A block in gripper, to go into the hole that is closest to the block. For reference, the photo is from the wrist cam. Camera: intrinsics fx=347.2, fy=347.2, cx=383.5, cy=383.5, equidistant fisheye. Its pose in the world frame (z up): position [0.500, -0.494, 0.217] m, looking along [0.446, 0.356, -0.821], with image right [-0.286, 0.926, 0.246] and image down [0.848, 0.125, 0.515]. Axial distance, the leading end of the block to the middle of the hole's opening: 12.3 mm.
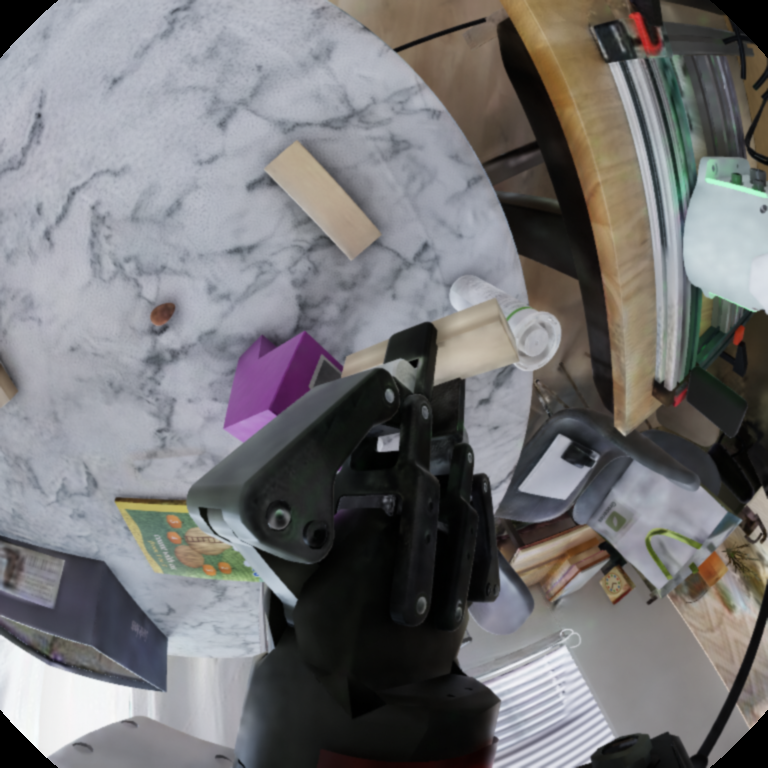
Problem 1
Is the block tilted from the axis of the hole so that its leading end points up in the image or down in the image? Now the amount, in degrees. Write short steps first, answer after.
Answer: Leading end at [358, 382]
50 mm back along its center line: [452, 349]
If it were straight, that would be at [449, 347]
The difference has a component of 3.1 px down in the image
At about 2.41 px/mm, that's 3.1 / 2.41 = 1.3 mm
Its back end leans asin(1.3 / 50) = 1° that way, so its leading end points up in the image
Answer: Up, 1 degree
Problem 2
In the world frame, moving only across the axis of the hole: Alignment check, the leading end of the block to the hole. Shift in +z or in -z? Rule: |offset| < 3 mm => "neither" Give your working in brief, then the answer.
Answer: Move down in the image ≈ -0.2 mm, along [0.70, 0.46, 0.54]
Move away from the camera ≈ -2.0 mm, along [0.04, 0.74, -0.68]
z: -0.2 × 0.54 + -2.0 × -0.68 = 1.3 mm
Answer: neither
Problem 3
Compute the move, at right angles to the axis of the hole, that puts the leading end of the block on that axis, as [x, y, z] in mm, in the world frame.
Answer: [-0.2, -1.6, 1.2]
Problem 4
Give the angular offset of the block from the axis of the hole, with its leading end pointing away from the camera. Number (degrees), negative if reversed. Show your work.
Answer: If it were straight, the block would be seen about 53° from end-on
It's seen about 57° from end-on
Its back end leans 57 - 53 = 4° away from the camera, so its leading end points toward the camera
Answer: -4
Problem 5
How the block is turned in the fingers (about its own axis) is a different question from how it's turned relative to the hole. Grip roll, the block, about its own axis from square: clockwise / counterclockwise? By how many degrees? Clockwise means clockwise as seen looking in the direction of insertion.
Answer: Clockwise, 1 degree
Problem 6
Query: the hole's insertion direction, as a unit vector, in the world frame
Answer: [0.71, -0.49, -0.50]
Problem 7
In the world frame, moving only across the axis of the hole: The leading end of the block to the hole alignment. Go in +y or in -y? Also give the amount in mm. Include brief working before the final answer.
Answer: Move down in the image ≈ -0.2 mm, along [0.70, 0.46, 0.54]
Move away from the camera ≈ -2.0 mm, along [0.04, 0.74, -0.68]
y: -0.2 × 0.46 + -2.0 × 0.74 = -1.6 mm
Answer: -y, 1.6 mm
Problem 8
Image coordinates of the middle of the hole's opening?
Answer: [337, 389]
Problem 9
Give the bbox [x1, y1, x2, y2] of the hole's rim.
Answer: [313, 359, 359, 419]
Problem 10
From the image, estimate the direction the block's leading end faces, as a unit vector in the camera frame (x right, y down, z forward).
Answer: [-0.83, 0.28, 0.49]
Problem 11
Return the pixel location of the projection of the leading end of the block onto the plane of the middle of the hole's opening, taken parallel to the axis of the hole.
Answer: [340, 389]
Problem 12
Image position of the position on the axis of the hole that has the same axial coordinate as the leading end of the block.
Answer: [355, 382]
